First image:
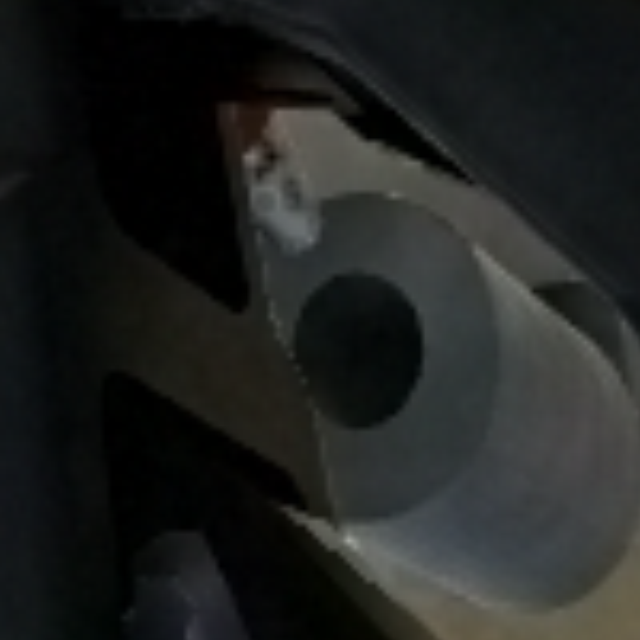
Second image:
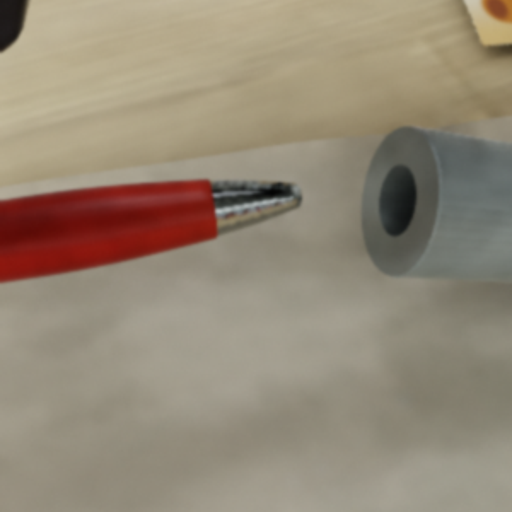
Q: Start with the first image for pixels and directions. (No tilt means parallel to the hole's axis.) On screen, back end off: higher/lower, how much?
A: Higher, 20°

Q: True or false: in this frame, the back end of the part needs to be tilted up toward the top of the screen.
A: False

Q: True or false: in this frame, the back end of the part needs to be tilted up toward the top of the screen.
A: False

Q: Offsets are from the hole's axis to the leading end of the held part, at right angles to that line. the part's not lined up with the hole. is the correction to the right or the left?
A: to the left

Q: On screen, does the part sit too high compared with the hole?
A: Yes

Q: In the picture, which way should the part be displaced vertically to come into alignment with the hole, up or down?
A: Down

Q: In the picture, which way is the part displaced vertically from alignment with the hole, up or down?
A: Up
